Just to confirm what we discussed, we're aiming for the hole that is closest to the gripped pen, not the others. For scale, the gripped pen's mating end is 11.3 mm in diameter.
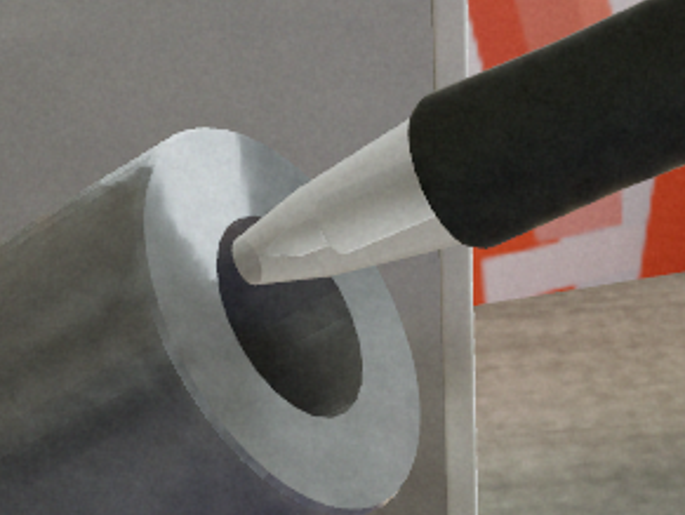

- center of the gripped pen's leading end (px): [247, 261]
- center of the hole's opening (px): [292, 316]
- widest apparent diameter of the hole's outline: 222 px
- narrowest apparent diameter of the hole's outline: 114 px
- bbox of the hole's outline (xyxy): [215, 215, 362, 418]
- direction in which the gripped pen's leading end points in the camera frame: [-0.87, 0.32, 0.38]
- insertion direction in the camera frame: [-0.81, 0.39, 0.43]
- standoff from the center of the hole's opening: 2 mm
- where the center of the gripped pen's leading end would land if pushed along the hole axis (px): [227, 272]
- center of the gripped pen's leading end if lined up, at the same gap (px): [312, 305]
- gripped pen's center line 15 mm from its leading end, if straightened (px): [410, 170]
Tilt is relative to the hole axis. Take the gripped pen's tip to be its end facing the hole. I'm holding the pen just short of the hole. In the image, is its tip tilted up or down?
Up
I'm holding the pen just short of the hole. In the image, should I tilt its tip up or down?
Down
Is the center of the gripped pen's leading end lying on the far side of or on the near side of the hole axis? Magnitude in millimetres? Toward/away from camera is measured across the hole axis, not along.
near side, 5 mm
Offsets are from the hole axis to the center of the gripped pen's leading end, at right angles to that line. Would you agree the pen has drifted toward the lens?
Yes
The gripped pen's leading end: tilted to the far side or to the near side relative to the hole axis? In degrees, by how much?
near side, 3°
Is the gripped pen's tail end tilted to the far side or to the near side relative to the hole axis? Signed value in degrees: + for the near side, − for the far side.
-3
